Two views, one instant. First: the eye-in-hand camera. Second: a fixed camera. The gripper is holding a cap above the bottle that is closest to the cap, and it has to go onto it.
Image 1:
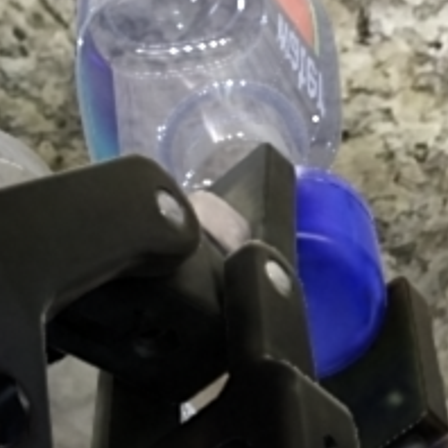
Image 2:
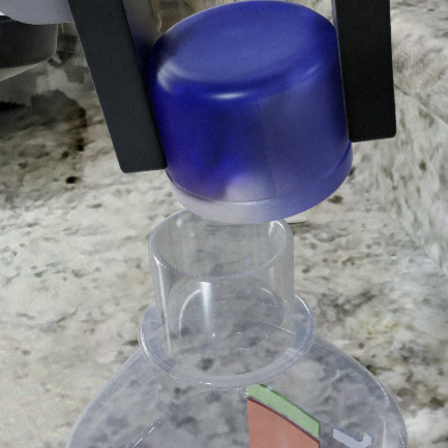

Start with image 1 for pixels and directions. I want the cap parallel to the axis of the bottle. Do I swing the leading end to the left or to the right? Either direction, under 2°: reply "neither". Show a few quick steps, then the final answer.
Leading end at (292, 240)
10 mm back along its center line: (294, 269)
If it were straight, that would be at (304, 268)
The difference has a component of 9.7 px to the left
At about 5.73 px/mm, that's 9.7 / 5.73 = 1.7 mm
Its back end leans asin(1.7 / 10) = 10° that way, so its leading end points to the right
So: Left
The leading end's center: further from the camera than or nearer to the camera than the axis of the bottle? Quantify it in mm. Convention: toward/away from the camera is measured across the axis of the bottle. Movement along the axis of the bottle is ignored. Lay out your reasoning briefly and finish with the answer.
Image 1: leading end at (292, 240), bottle at (246, 192)
Image 2: leading end at (259, 163), bottle at (220, 239)
Let g be the gap along the axis, d the offset away from image 1's camera, and s the offset to the right in image 1
s ≈ 4.9 mm
In image 1 it looks 11.1 mm out along the axis: 0.46 g + 0.89 d - 0.02 s = 11.1
In image 2 it looks 12.0 mm out along the axis: 0.83 g - 0.26 d + 0.49 s = 12.0
Solving: g = 13.3 mm, d = 5.7 mm
So: Further, 5.7 mm
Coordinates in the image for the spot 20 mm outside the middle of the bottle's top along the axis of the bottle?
(264, 242)
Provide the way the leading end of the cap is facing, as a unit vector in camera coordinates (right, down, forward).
[-0.04, -0.34, 0.94]
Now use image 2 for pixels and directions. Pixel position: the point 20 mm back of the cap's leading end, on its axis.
(241, 58)
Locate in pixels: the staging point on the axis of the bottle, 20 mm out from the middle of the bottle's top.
(212, 135)
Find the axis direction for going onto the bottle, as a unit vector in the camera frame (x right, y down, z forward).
[0.07, 0.84, 0.54]
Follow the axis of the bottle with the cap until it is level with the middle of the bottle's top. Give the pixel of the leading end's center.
(262, 230)
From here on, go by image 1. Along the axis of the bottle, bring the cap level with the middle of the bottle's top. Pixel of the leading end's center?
(279, 207)
